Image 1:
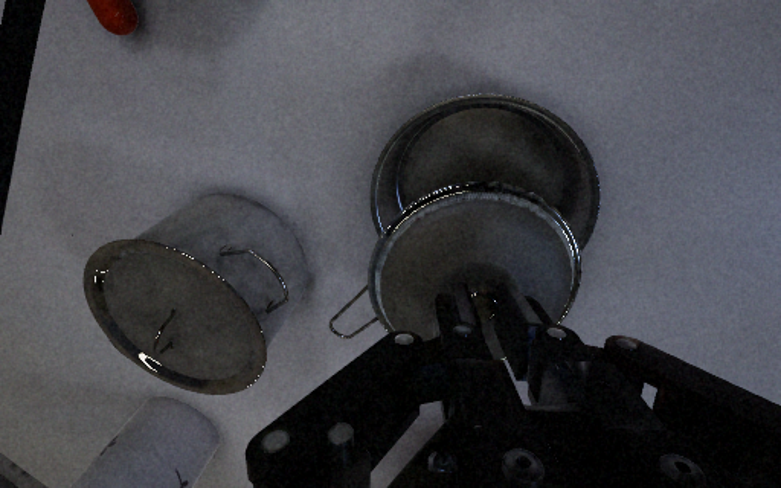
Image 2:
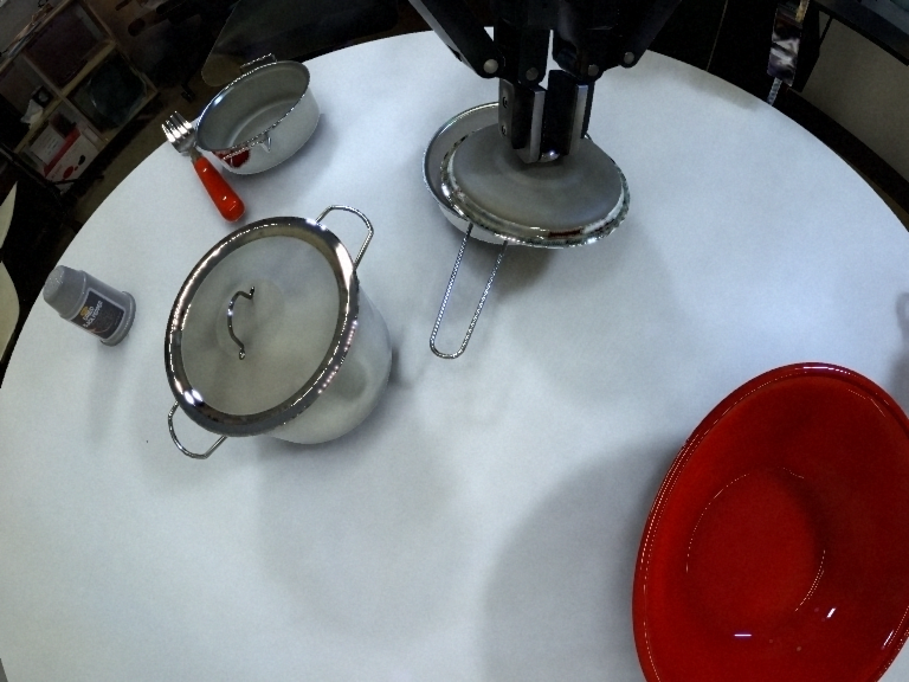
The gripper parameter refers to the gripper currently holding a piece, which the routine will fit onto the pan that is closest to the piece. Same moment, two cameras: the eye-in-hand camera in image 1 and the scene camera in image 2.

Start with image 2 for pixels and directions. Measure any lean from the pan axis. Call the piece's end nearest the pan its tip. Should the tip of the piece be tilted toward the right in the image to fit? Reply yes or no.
yes
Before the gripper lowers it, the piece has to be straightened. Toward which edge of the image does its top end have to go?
Left
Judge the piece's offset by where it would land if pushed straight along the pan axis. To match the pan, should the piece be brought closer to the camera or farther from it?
Farther
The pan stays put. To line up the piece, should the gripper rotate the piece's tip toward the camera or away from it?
Rotate the tip 10° away from the camera.
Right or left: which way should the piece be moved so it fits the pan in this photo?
left
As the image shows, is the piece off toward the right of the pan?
Yes
